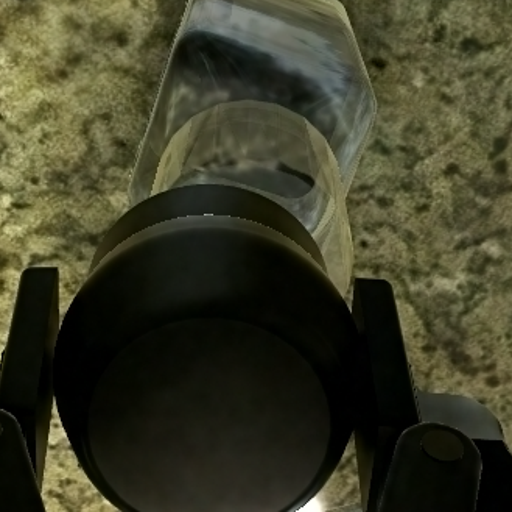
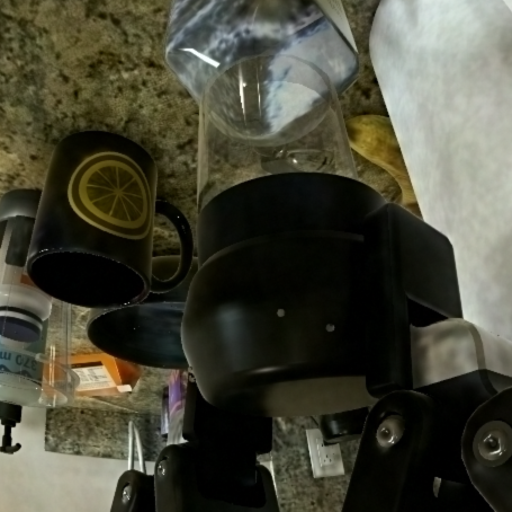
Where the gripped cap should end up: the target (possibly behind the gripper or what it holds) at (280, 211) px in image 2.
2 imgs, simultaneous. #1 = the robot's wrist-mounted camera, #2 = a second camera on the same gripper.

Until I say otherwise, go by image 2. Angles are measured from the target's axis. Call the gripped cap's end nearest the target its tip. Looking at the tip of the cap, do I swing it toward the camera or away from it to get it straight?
Away
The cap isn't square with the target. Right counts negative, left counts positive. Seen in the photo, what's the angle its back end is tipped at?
2.4°
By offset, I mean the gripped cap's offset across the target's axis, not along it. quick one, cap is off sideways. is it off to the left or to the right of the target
to the right
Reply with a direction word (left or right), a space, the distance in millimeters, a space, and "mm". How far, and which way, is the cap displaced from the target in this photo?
right 3 mm
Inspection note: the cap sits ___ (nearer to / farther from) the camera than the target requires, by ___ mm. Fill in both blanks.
Nearer to, 7 mm
